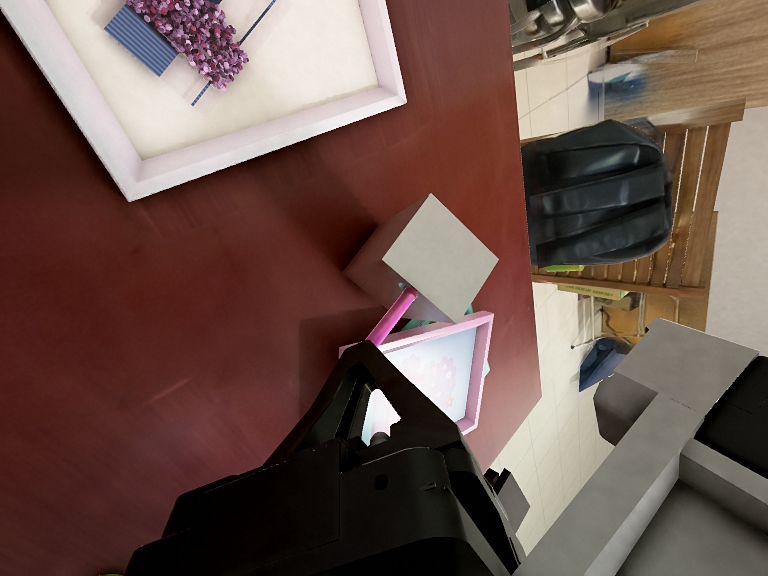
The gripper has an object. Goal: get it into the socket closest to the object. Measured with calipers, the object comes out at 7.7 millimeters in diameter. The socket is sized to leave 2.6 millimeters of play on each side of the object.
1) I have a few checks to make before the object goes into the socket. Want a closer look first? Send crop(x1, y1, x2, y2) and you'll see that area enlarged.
crop(370, 250, 470, 350)
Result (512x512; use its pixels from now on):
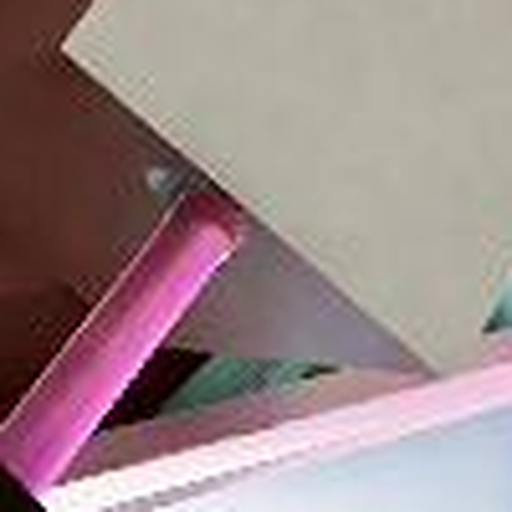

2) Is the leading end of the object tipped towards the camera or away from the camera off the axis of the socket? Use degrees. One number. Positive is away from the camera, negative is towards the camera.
+17

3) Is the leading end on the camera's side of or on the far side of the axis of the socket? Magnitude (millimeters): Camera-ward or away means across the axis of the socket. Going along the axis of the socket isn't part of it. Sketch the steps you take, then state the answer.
Leading end at (216, 209), socket at (195, 204)
Gap along the axis ≈ 1.3 mm
Pushed straight in, it lands at (223, 200)
Its miss has a component of 19.9 px towards the camera
Scale that way ≈ 2.67 px/mm
Offset = 19.9 / 2.67 = 7.5 mm
Answer: 7.5 mm to the camera's side

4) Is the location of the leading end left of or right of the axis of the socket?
right
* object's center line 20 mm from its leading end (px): (114, 341)
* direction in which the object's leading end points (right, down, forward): [0.55, -0.65, 0.52]
